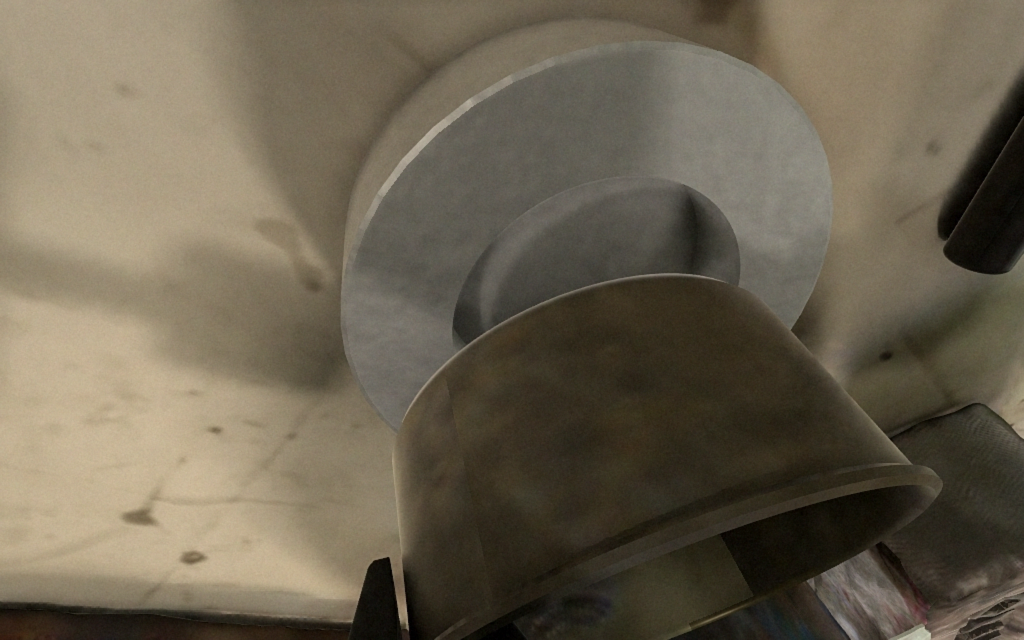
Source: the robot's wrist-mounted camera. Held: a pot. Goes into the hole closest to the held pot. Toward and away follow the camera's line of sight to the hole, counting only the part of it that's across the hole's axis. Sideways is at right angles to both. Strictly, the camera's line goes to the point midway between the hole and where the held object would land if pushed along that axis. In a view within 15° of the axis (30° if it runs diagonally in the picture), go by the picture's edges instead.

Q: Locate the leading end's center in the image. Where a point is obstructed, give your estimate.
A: [585, 409]
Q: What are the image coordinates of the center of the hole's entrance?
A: [600, 320]
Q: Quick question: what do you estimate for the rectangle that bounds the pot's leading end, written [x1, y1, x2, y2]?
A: [397, 267, 759, 497]
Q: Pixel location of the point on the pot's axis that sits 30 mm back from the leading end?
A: [648, 555]
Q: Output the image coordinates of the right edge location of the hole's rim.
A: [738, 248]
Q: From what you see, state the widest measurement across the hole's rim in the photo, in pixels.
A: 306 px
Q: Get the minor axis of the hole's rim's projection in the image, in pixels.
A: 222 px
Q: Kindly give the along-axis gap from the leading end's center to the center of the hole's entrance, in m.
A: 0.035 m
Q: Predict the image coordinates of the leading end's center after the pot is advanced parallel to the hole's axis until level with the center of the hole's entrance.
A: [540, 311]
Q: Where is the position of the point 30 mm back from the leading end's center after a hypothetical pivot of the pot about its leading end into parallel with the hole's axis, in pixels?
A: [646, 543]
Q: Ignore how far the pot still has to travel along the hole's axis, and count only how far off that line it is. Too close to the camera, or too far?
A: Too close.
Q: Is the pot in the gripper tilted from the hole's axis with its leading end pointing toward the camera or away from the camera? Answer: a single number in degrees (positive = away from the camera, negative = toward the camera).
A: -10.8
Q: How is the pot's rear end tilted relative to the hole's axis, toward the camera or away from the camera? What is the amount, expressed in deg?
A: Away, 10.8°
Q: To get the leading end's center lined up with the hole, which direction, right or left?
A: Right
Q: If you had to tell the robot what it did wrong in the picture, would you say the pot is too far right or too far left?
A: I'd say it's too far left.
